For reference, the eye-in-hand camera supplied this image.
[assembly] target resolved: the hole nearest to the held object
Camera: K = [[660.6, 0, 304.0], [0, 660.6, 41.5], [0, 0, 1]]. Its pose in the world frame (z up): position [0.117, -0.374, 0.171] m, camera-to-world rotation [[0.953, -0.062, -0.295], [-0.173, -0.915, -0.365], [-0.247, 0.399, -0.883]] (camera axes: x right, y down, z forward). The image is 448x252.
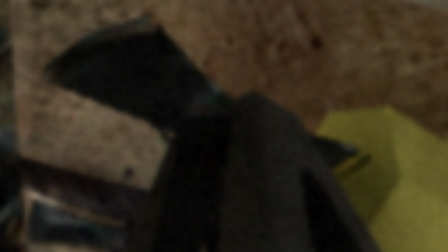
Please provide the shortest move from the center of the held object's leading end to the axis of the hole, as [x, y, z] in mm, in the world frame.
[0.3, 0.0, 0.3]
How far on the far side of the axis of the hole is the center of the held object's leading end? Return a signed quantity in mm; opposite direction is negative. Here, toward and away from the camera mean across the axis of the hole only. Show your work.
Leading end at (324, 171), hole at (337, 178)
Gap along the axis ≈ 3.4 mm
Pushed straight in, it lands at (336, 177)
Its miss has a component of 1.2 px away from the camera
Scale that way ≈ 3.03 px/mm
Offset = 1.2 / 3.03 = 0.4 mm
So: 0.4
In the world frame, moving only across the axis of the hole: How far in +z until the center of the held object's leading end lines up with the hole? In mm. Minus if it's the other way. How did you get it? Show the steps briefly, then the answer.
Move down in the image ≈ 0.1 mm, along [-0.44, -0.66, 0.60]
Move away from the camera ≈ -0.4 mm, along [-0.73, -0.12, -0.67]
z: 0.1 × 0.6 + -0.4 × -0.67 = 0.3 mm
So: 0.3
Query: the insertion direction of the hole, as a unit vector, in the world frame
[0.52, -0.74, -0.43]
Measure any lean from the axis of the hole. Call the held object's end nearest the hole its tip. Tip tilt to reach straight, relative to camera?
16° toward the camera.
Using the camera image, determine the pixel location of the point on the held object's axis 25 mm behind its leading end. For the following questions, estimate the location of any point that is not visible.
(248, 131)
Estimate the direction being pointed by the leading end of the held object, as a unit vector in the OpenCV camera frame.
[0.56, 0.43, 0.71]
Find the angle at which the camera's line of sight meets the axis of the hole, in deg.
52°
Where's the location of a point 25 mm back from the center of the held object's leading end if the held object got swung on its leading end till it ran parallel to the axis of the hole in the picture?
(227, 121)
